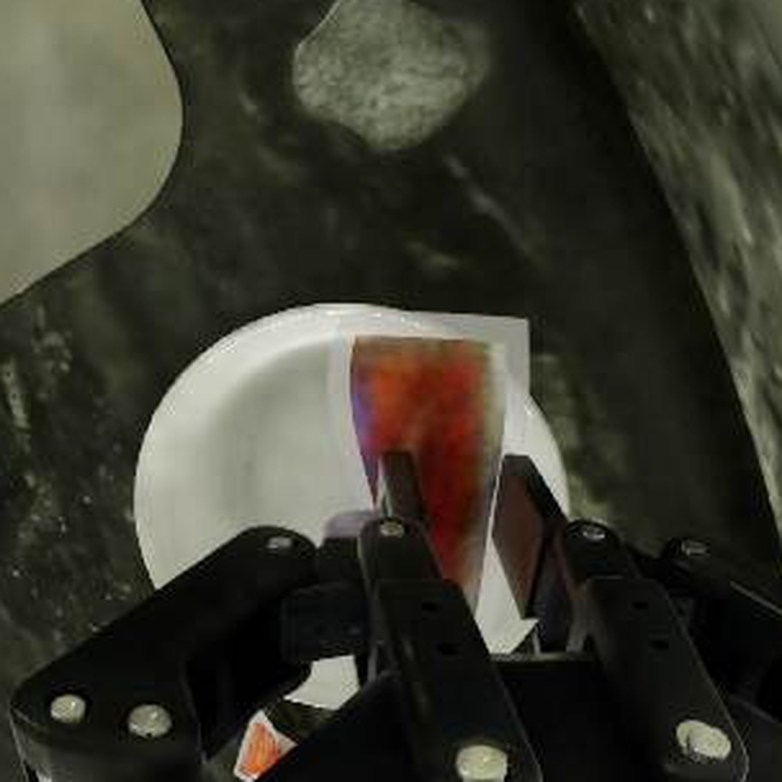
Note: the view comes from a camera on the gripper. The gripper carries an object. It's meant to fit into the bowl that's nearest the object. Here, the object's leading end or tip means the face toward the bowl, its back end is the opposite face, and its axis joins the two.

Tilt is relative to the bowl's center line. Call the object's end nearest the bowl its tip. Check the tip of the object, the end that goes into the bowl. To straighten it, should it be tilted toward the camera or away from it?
Toward the camera
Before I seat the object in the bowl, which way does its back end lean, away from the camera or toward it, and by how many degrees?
Toward the camera, by 6.2 degrees.
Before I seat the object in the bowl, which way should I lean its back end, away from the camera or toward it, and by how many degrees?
Away from the camera, by 6.2 degrees.
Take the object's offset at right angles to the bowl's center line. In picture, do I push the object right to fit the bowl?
No
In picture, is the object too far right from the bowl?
Yes
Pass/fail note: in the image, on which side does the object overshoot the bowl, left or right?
Right
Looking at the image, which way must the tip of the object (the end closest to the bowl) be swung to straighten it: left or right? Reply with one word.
right
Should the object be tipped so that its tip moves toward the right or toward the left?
Its tip should move toward the right.
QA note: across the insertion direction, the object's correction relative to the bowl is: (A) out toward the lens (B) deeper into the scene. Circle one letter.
B
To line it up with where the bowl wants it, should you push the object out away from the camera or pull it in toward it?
Push out
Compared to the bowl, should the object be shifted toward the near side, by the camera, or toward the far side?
Toward the far side, 14.5 mm.
